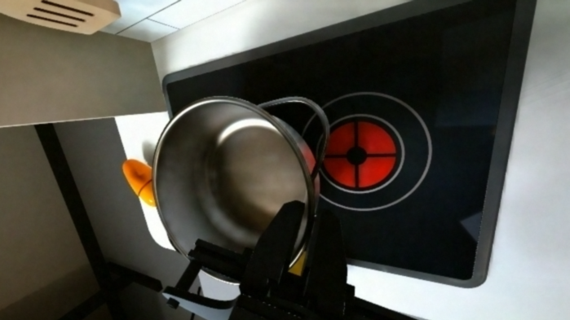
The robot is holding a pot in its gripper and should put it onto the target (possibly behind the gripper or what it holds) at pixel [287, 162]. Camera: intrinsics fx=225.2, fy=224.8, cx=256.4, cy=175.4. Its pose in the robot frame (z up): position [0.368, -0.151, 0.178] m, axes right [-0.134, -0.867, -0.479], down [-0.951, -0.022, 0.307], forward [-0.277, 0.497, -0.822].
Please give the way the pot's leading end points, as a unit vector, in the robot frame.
[-0.13, 0.05, -0.99]

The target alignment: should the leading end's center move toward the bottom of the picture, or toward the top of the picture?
Up

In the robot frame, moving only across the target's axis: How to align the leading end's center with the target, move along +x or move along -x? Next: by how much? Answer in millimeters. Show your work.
Move right ≈ 16.8 mm, along [-0.15, -0.99, 0.00]
Move toward the bottom of the picture ≈ -10.4 mm, along [-0.99, 0.15, 0.00]
x: 16.8 × -0.15 + -10.4 × -0.99 = 7.8 mm
Final answer: +x, 7.8 mm

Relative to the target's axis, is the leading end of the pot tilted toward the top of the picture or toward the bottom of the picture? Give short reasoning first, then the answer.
Leading end at x=255, y=180
50 mm back along its center line: x=220, y=196
If it were straight, that would be at x=218, y=205
The difference has a component of 9.6 px toward the top of the picture
At about 1.39 px/mm, that's 9.6 / 1.39 = 6.9 mm
Its back end leans asin(6.9 / 50) = 8° that way, so its leading end points toward the bottom of the picture
Final answer: Down

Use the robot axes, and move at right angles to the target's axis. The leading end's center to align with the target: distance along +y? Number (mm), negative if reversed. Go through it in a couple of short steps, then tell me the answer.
Move right ≈ 16.8 mm, along [-0.15, -0.99, 0.00]
Move toward the bottom of the picture ≈ -10.4 mm, along [-0.99, 0.15, 0.00]
y: 16.8 × -0.99 + -10.4 × 0.15 = -18.2 mm
Final answer: -18.2

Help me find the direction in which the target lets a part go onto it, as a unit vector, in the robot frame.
[0.00, 0.00, -1.00]

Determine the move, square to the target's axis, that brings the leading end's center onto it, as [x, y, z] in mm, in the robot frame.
[7.7, -18.2, 0.0]
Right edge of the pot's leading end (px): x=313, y=191
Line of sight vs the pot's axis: 30°
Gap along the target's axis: 28.3 mm
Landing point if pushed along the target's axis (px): x=270, y=170
